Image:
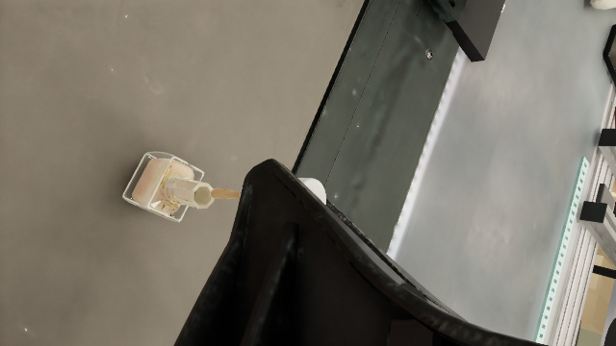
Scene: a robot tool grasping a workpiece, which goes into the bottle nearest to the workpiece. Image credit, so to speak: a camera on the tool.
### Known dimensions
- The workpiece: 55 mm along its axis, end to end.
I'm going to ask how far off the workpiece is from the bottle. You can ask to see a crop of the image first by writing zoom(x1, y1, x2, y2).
zoom(170, 140, 270, 240)
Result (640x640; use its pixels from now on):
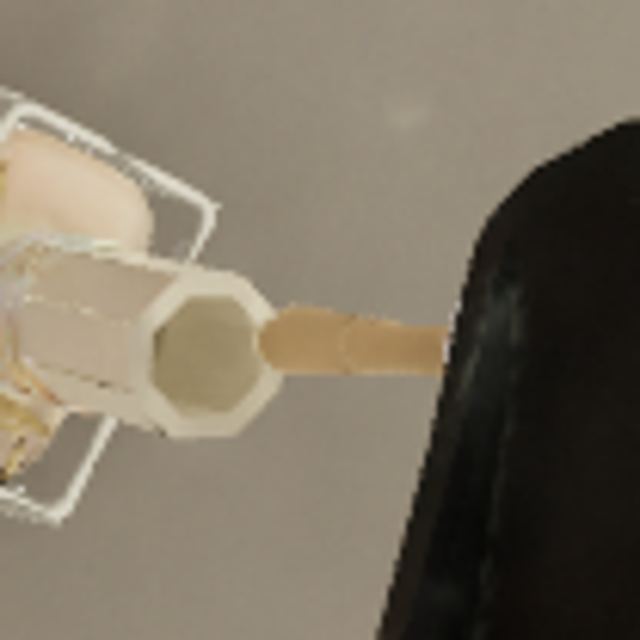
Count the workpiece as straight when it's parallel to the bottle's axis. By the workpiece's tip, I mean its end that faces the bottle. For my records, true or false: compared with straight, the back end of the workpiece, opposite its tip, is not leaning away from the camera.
False
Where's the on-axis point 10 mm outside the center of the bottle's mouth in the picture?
(279,375)
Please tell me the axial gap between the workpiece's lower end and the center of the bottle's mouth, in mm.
2 mm
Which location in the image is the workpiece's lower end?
(265,337)
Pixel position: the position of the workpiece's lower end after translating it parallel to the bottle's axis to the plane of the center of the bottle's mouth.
(249,333)
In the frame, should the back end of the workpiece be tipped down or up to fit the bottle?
down
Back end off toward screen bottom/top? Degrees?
Toward screen top, 6°
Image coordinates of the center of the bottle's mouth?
(207,356)
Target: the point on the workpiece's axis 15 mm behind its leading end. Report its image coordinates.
(412,349)
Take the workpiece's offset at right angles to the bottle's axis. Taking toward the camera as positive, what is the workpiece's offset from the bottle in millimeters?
-2 mm
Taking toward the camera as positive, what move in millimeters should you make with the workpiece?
2 mm
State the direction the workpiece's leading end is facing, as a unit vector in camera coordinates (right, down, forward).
[-0.75, -0.02, 0.66]
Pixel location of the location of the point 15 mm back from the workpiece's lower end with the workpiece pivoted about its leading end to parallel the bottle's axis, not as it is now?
(380,365)
